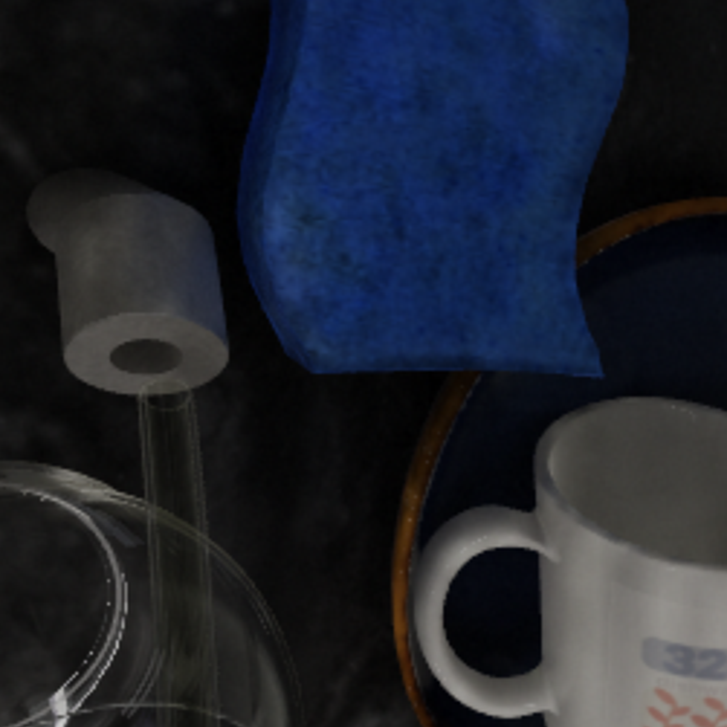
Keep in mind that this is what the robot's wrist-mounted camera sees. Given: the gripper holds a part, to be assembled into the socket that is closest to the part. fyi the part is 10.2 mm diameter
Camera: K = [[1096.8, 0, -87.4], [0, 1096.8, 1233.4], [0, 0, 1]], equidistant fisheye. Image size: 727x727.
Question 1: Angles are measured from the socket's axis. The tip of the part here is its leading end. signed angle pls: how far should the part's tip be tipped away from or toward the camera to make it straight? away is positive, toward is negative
-12°
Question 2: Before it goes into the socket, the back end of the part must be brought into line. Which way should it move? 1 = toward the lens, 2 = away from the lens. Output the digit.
2
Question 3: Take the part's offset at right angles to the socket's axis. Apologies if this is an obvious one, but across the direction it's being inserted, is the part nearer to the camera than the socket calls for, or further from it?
nearer
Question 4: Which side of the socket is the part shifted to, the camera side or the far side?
The camera side, 2.3 mm.
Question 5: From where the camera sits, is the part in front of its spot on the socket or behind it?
in front
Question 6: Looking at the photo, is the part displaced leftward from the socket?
No
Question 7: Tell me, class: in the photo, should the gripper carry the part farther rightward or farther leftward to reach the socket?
It should carry it farther leftward.
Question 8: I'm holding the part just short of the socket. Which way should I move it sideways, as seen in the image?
Left.
